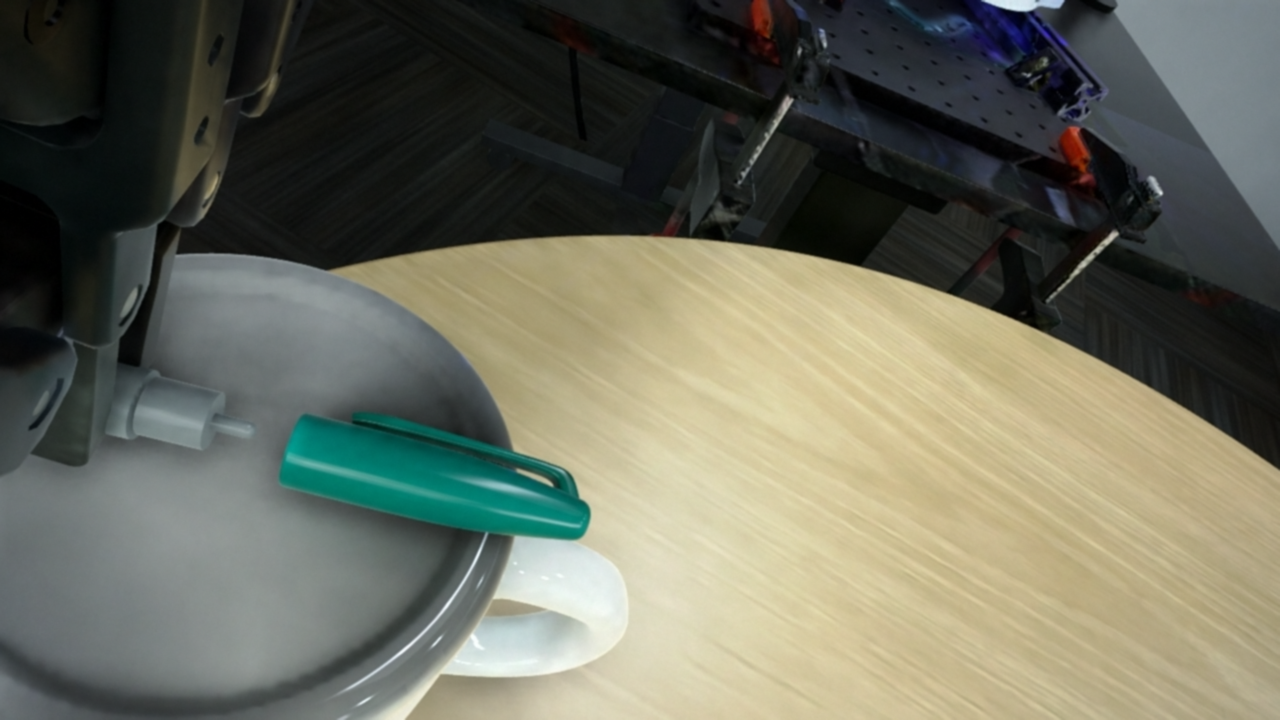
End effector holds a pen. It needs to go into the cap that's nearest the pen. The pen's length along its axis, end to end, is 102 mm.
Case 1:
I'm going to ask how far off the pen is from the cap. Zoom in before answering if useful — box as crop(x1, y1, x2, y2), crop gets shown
crop(70, 300, 400, 630)
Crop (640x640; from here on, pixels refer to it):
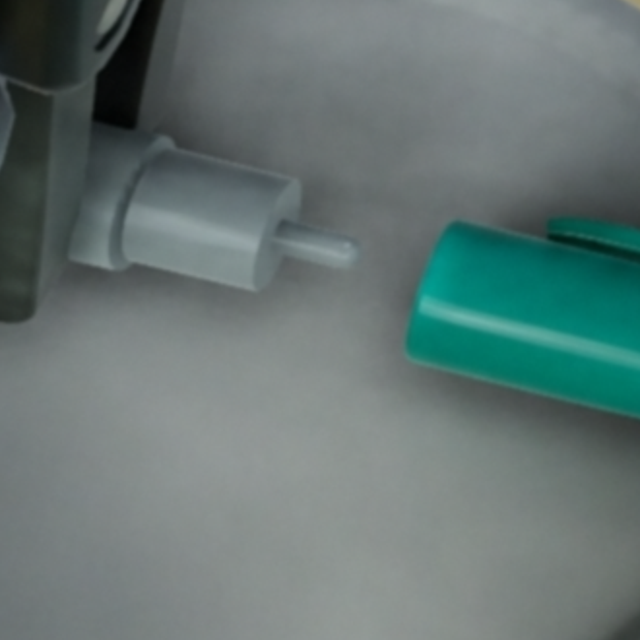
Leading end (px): [361, 255]
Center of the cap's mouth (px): [430, 288]
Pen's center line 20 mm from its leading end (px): [101, 191]
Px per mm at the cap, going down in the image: 12.1
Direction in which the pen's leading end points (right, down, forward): [0.93, 0.28, 0.23]
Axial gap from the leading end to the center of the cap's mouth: 5.8 mm
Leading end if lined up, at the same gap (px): [359, 270]
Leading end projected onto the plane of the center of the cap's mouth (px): [433, 273]
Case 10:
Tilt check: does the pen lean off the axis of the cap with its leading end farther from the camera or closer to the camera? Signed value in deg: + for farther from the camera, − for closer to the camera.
-0.2
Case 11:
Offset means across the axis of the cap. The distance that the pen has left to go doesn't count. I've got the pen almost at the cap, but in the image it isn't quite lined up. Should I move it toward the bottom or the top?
bottom
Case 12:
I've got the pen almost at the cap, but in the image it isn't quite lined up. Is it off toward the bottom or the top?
top
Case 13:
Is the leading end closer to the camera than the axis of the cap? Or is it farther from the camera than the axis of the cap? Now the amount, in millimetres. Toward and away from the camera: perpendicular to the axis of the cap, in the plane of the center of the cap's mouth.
Closer, 1.4 mm
